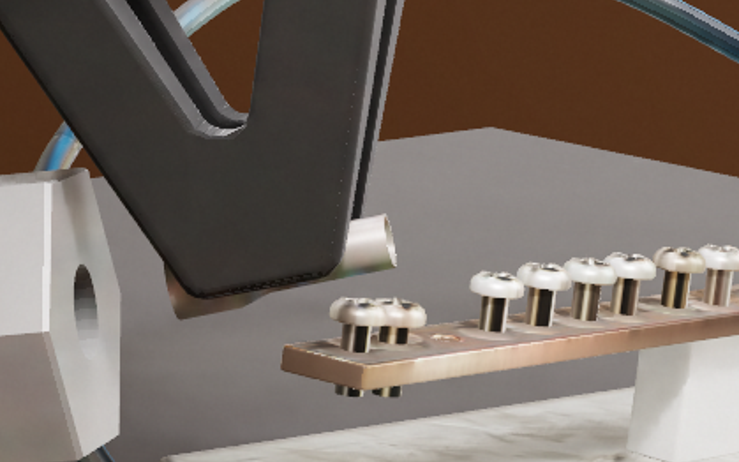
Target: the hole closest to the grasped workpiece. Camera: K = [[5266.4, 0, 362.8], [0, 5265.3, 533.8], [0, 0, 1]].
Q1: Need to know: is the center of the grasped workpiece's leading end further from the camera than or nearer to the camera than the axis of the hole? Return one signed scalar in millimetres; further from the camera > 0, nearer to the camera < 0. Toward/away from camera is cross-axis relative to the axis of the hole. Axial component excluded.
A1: -0.2
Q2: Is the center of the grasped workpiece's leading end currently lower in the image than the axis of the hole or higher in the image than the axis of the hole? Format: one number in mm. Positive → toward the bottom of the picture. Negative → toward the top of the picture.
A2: -1.9
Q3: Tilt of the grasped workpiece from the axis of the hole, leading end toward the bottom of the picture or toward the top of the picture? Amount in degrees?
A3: Down, 6 deg
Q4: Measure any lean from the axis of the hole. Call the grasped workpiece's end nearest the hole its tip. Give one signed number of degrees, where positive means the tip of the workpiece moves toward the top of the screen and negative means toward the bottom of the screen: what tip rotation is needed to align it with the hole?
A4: 6
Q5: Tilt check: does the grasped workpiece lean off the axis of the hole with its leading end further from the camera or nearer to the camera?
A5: Nearer
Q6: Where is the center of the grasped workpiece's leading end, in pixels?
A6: (172, 283)
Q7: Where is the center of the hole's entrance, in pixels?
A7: (85, 311)
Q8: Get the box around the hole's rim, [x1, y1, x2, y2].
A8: [73, 263, 98, 359]
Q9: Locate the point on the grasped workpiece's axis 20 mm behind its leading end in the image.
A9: (382, 242)
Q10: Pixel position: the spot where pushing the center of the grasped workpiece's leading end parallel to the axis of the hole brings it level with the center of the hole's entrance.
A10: (83, 291)
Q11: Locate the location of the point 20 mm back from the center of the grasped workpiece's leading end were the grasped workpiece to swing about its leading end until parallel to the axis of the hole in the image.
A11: (384, 264)
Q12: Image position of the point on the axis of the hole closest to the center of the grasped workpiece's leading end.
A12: (175, 303)
